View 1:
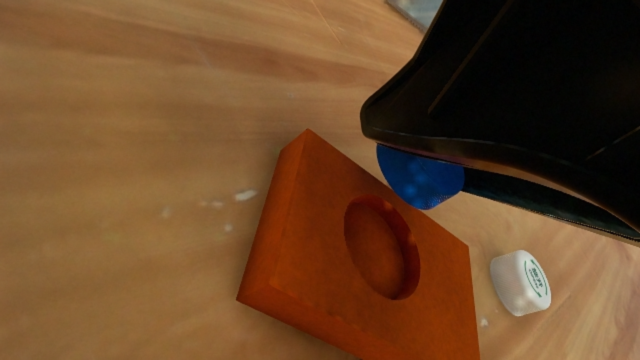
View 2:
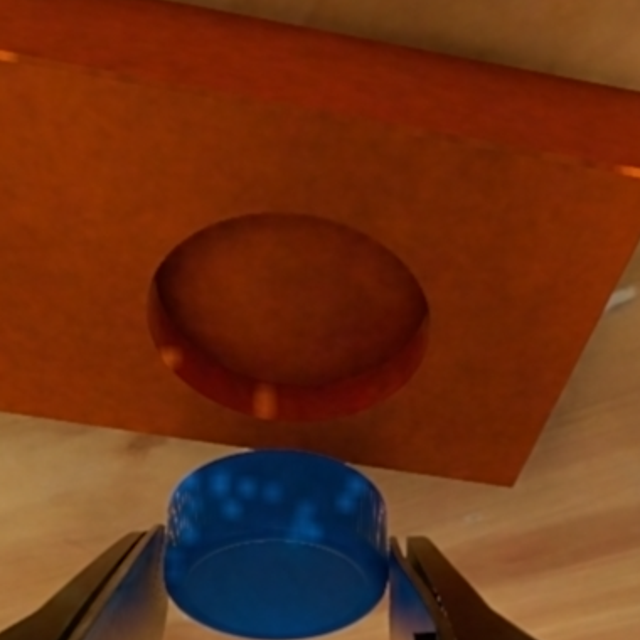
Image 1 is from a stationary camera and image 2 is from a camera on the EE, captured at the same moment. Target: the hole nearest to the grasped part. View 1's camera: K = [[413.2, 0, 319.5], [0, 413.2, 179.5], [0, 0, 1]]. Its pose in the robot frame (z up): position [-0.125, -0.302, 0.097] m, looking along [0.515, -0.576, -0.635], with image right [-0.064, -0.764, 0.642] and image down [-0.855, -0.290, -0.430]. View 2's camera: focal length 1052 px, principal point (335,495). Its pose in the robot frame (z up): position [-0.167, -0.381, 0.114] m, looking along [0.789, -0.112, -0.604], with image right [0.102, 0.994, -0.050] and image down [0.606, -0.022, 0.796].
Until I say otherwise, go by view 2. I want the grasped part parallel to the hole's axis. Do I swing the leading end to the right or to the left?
right
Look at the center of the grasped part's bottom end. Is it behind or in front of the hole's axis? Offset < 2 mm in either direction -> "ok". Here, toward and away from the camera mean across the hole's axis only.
behind
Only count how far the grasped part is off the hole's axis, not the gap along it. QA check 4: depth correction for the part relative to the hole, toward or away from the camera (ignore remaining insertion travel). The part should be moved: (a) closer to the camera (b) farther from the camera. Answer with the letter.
a
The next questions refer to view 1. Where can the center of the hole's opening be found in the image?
(384,244)
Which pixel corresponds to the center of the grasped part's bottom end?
(408,169)
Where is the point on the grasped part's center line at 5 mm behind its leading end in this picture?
(419,162)
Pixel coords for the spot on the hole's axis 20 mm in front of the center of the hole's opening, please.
(434,222)
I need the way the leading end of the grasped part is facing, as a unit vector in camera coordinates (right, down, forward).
[-0.59, 0.46, 0.66]
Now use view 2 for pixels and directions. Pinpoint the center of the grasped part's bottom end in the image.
(277,517)
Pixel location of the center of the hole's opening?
(288,328)
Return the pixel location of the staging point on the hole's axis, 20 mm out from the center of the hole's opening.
(275,449)
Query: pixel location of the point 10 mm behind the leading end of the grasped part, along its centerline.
(276,578)
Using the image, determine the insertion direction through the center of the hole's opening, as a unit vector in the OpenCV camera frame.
[0.05, -0.80, 0.60]
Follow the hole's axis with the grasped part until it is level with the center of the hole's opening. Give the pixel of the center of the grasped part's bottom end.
(284,448)
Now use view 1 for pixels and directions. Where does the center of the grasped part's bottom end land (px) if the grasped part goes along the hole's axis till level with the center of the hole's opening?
(382,185)
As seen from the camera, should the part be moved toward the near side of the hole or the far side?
near
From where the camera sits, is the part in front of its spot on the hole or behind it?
behind
